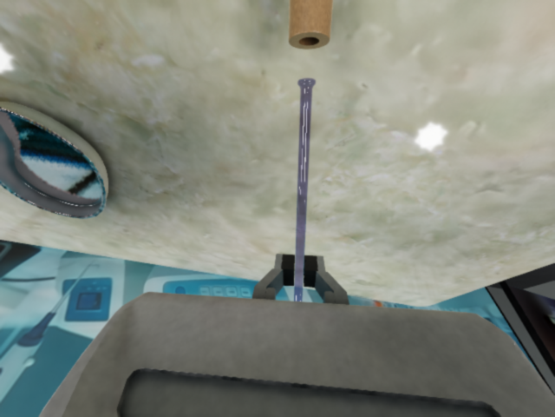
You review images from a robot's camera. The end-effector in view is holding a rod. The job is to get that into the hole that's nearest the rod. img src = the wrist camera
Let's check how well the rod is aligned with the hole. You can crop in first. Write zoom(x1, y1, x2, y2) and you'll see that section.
zoom(250, 0, 400, 150)
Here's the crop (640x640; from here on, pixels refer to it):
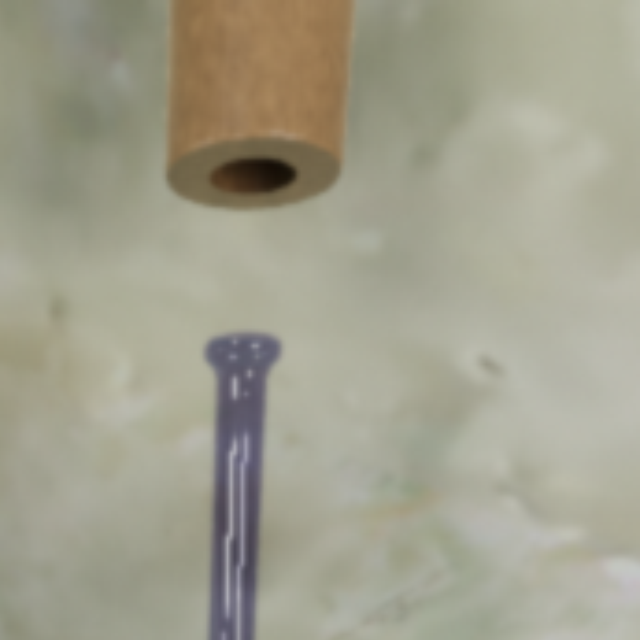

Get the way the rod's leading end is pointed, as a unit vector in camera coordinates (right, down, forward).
[0.00, -0.94, -0.35]

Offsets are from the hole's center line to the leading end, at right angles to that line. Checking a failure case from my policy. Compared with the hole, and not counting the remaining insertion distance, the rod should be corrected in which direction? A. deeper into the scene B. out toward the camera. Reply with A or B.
A

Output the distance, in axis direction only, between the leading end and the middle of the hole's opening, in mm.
19

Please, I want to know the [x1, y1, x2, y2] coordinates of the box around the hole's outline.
[209, 158, 296, 194]

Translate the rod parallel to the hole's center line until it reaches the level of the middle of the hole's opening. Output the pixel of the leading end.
(251, 161)

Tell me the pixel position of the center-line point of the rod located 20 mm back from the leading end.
(236, 504)

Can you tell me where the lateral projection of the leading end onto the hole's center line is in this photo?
(244, 344)

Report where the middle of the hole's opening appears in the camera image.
(252, 176)

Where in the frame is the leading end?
(243, 336)

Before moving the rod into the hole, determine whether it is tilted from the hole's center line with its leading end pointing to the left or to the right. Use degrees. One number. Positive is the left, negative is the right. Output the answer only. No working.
1

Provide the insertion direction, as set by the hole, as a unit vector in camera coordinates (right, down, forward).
[0.01, -0.94, -0.33]
